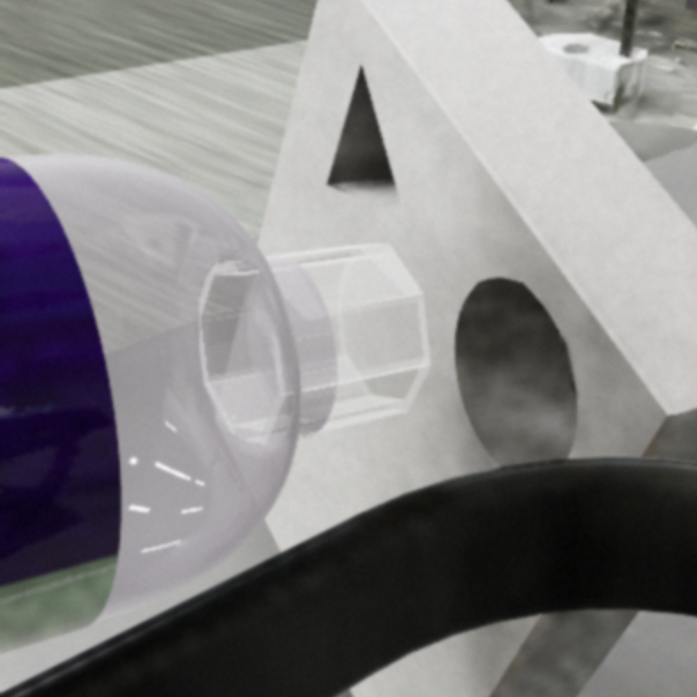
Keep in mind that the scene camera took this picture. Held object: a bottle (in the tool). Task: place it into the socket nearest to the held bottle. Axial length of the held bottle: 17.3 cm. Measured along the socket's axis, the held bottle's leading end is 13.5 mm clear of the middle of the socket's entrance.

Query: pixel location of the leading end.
(380, 327)
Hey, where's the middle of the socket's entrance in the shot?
(512, 378)
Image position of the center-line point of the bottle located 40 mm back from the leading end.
(43, 387)
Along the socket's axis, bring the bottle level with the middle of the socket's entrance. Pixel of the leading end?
(472, 307)
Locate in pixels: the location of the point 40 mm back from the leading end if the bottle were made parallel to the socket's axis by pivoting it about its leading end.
(39, 400)
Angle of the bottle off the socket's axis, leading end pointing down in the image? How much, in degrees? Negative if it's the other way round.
+1.5
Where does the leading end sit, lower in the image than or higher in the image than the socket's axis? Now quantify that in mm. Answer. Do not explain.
higher, 10 mm
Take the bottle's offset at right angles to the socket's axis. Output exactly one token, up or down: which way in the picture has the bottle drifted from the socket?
up
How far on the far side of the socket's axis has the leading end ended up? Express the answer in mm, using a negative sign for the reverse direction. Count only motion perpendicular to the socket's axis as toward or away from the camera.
+5
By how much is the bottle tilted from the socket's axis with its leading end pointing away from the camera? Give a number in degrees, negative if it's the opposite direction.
+3.7
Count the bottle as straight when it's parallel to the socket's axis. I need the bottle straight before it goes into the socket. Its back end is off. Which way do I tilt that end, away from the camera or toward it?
Away from the camera.
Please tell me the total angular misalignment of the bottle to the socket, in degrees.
4.0°
